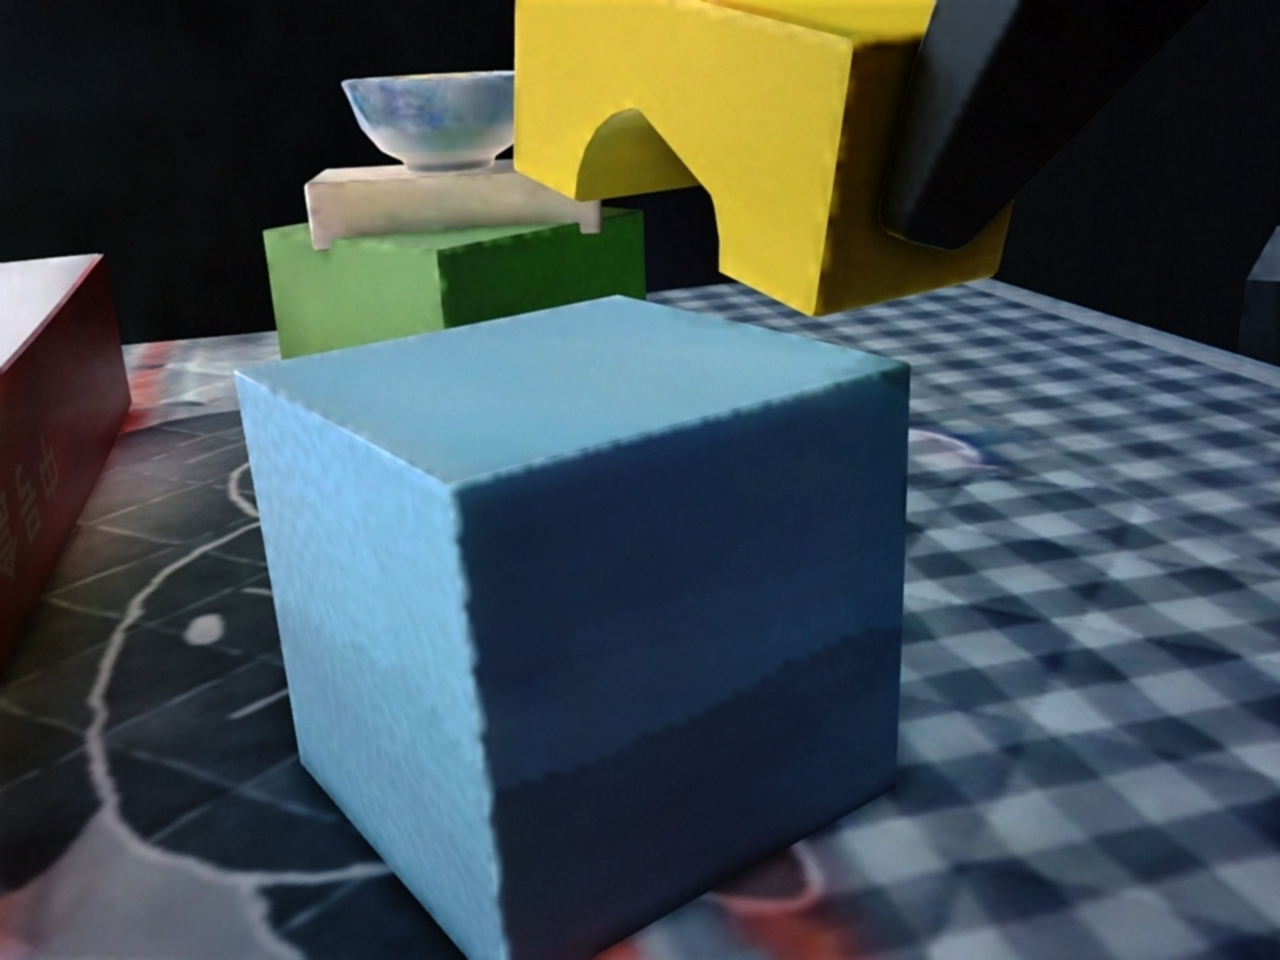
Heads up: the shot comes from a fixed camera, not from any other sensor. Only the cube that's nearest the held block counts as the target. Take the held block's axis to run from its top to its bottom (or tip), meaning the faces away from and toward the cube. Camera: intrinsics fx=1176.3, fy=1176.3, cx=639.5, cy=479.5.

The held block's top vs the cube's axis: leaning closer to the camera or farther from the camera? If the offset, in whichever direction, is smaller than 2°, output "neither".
closer
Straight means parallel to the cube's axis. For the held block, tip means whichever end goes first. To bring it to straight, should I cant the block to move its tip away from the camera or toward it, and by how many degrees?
Tip toward the camera, 9°
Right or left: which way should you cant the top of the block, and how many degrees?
Left, 6 degrees
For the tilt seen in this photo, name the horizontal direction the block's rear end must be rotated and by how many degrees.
Left, 6°
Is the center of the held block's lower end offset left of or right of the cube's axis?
right
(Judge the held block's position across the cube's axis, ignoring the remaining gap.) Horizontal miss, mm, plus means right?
22.5 mm
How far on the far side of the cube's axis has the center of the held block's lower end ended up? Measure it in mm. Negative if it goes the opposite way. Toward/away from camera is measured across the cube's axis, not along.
+8.0
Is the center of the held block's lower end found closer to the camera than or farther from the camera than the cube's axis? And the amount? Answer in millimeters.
8.0 mm farther
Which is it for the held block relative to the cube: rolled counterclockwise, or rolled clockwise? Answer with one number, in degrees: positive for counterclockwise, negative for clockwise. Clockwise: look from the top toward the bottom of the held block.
-1
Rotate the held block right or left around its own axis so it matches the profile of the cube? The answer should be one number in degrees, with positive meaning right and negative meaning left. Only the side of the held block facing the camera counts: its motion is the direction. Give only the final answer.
+1
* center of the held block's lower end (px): [734, 220]
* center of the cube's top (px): [557, 363]
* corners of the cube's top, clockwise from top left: [228, 366], [618, 292], [914, 360], [448, 488]
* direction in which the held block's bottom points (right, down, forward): [-0.06, 0.87, 0.49]
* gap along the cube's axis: 15.0 mm
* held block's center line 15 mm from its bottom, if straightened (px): [731, 92]
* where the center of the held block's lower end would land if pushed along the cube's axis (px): [736, 339]
